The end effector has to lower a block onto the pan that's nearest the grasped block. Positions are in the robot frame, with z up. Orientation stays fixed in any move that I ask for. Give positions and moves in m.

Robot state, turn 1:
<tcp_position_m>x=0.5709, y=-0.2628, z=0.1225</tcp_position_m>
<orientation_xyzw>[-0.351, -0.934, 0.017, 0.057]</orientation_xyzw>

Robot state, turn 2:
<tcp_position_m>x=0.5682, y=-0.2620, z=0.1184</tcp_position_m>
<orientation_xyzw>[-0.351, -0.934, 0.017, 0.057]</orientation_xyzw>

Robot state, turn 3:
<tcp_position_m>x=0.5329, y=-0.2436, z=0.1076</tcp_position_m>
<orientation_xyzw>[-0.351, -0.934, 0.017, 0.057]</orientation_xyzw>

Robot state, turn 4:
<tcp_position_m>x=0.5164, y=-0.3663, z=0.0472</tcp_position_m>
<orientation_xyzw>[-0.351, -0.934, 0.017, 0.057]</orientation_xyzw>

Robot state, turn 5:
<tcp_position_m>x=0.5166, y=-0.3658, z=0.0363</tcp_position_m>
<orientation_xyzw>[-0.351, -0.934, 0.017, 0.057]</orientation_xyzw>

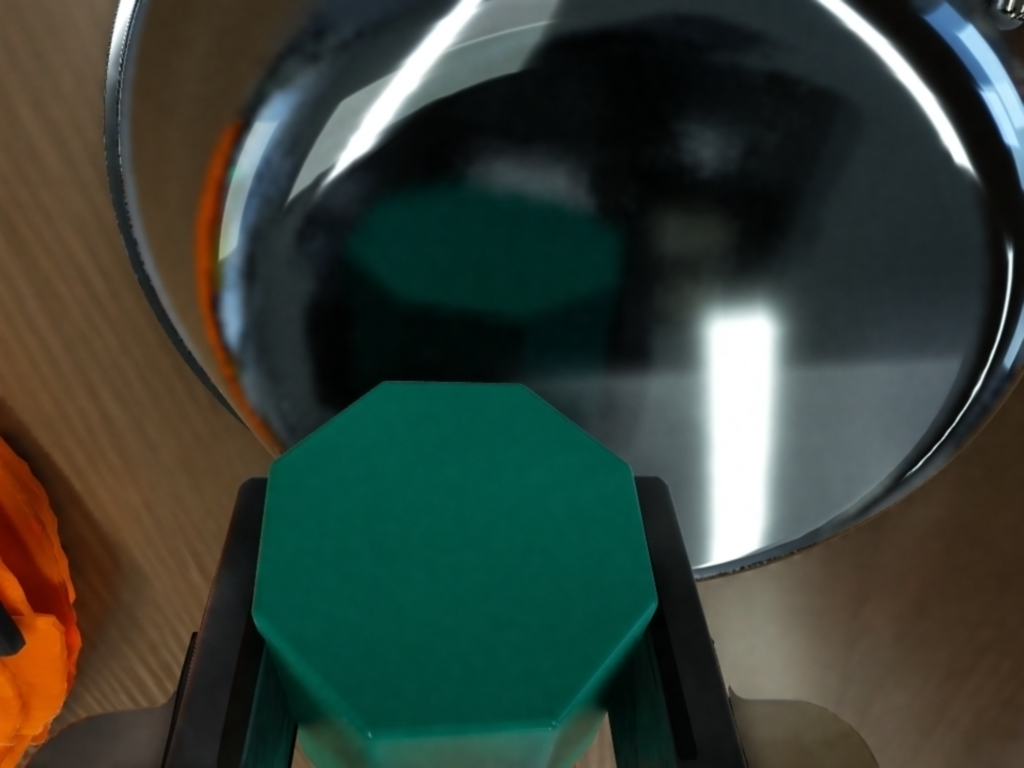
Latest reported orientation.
[-0.351, -0.934, 0.017, 0.057]

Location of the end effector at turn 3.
x=0.5329, y=-0.2436, z=0.1076

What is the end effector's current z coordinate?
0.0363 m

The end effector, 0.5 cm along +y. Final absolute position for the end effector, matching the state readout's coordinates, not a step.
x=0.5166, y=-0.3608, z=0.0363

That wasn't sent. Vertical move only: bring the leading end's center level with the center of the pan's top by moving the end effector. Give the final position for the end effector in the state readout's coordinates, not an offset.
x=0.5166, y=-0.3658, z=0.0320
